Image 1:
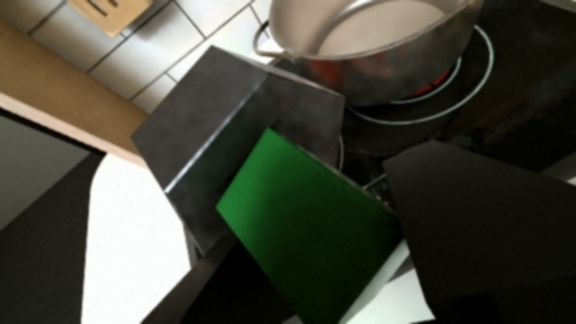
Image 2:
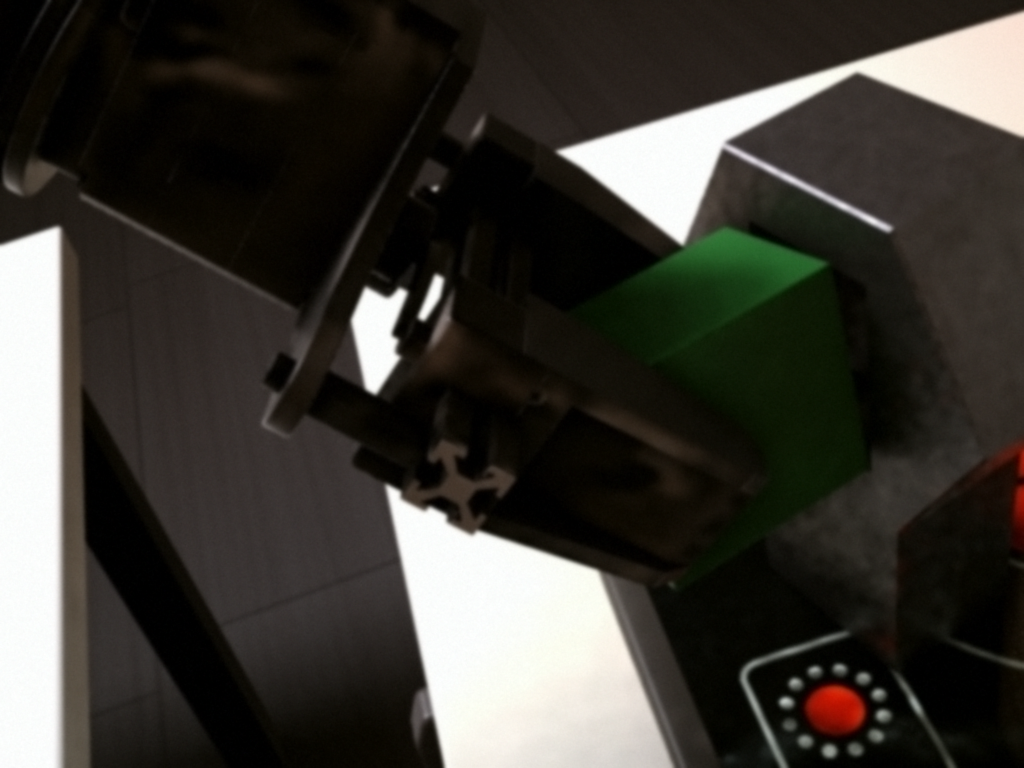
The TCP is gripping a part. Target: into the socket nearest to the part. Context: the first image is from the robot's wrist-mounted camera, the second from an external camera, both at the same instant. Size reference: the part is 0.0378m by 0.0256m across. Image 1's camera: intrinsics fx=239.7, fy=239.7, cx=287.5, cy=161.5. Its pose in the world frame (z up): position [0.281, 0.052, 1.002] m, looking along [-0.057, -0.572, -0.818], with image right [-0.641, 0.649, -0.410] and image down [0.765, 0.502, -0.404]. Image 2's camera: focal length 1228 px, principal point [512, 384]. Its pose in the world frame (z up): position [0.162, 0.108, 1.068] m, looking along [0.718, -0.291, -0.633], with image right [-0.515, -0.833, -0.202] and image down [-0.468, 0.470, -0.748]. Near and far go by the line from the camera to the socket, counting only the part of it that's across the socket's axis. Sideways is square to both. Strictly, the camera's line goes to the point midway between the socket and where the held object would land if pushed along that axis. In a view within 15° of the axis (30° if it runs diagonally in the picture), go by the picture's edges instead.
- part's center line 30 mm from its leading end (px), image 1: [355, 247]
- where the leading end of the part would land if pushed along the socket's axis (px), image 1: [276, 176]
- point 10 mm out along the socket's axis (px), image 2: [763, 377]
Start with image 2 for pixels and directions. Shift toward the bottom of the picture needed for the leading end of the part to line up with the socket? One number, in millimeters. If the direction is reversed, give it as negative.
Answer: 1.3
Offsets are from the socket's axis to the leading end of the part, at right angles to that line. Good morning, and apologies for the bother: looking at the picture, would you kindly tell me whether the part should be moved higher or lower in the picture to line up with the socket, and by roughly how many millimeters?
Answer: Lower, by 1.3 mm
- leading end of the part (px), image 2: [798, 346]
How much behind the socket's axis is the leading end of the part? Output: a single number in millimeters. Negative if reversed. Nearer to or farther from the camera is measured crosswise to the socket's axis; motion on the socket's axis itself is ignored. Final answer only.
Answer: -1.4
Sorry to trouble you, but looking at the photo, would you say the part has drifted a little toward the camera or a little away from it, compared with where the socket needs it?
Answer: toward
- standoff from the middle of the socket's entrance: 2.5 mm
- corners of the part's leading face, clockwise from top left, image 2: [725, 225], [832, 262], [871, 469], [770, 415]
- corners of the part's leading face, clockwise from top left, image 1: [267, 125], [327, 162], [289, 216], [214, 207]
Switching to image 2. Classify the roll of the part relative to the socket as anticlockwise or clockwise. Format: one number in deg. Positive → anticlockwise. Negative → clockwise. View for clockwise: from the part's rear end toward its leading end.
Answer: 11
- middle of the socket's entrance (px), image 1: [278, 178]
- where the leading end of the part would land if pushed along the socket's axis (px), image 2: [810, 339]
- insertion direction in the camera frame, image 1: [-0.65, -0.50, 0.57]
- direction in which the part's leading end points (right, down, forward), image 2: [0.84, -0.46, 0.29]
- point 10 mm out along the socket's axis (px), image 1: [298, 196]
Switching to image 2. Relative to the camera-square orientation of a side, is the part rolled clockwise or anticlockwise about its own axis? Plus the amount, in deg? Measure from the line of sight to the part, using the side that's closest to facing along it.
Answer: clockwise, 35 deg
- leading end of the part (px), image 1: [281, 181]
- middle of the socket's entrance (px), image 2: [810, 348]
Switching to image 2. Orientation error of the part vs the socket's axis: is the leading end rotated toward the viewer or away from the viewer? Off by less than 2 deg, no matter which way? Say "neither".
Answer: neither
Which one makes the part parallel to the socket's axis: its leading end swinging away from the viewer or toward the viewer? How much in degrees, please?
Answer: 0 deg
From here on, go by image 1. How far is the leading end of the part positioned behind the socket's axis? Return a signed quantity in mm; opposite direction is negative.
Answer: -1.9
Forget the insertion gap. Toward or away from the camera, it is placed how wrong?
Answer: Too much toward the camera
